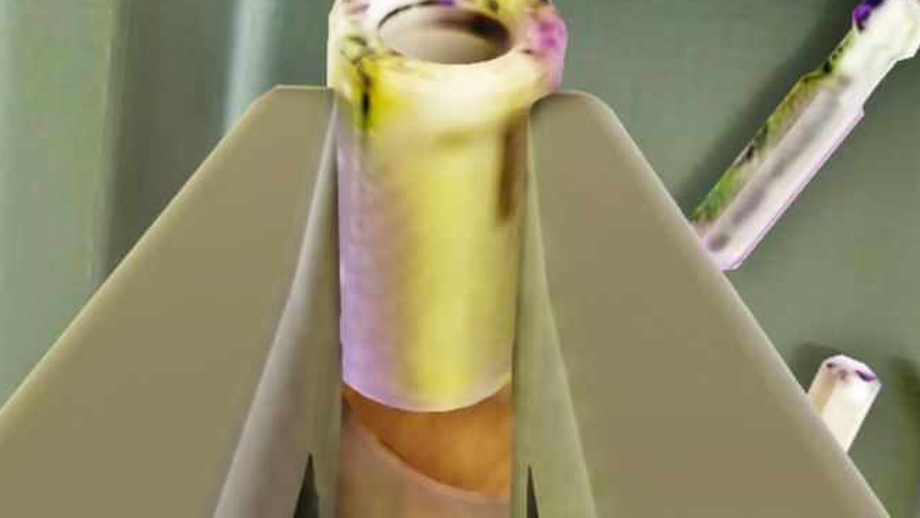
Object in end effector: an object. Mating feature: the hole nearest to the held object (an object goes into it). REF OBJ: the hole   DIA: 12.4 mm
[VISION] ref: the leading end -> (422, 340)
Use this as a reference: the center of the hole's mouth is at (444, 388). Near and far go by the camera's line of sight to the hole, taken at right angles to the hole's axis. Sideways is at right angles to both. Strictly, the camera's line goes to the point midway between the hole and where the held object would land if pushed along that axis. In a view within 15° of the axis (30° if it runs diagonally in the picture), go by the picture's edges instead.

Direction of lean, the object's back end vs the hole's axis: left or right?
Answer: left

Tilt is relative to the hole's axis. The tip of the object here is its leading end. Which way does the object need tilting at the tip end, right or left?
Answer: Left

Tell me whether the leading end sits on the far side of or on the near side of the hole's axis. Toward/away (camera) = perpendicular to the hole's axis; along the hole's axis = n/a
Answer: near side

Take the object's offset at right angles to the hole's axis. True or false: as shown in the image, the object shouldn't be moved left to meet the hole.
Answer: True
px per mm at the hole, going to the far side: 12.7
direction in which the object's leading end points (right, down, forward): [-0.03, 0.79, 0.61]
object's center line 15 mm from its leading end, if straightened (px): (581, 122)
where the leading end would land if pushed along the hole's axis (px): (385, 389)
